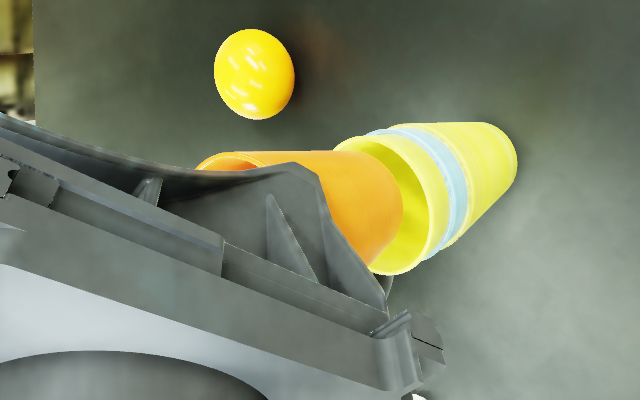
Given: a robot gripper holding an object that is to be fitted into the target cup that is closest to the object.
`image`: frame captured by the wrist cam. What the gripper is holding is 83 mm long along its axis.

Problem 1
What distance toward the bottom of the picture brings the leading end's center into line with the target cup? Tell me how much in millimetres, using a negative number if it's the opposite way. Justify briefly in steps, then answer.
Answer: Leading end at [357, 202], target cup at [371, 207]
Gap along the axis ≈ 12.2 mm
Pushed straight in, it lands at [372, 196]
Its miss has a component of 9.9 px toward the top of the picture
Scale that way ≈ 1.86 px/mm
Offset = 9.9 / 1.86 = 5.3 mm
Final answer: 5.3

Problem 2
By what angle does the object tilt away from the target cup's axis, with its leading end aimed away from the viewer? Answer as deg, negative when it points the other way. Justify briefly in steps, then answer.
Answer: Leading end at [357, 202]
20 mm back along its center line: [335, 211]
If it were straight, that would be at [331, 213]
The difference has a component of 3.8 px toward the viewer
At about 1.38 px/mm, that's 3.8 / 1.38 = 2.8 mm
Its tail end leans asin(2.8 / 20) = 8° that way, so its leading end points away from the viewer
Final answer: 8

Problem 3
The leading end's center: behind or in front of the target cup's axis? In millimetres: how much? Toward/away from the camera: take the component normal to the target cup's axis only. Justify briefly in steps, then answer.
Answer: Leading end at [357, 202], target cup at [371, 207]
Gap along the axis ≈ 12.2 mm
Pushed straight in, it lands at [372, 196]
Its miss has a component of 5.7 px toward the viewer
Scale that way ≈ 1.37 px/mm
Offset = 5.7 / 1.37 = 4.2 mm
Final answer: 4.2 mm in front

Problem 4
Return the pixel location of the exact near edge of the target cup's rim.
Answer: [422, 186]

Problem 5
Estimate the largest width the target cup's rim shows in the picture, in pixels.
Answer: 136

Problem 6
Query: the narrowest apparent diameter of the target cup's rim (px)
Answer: 100

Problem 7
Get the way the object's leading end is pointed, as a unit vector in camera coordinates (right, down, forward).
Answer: [0.61, -0.23, 0.76]

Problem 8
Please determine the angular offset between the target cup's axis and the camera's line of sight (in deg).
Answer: 43
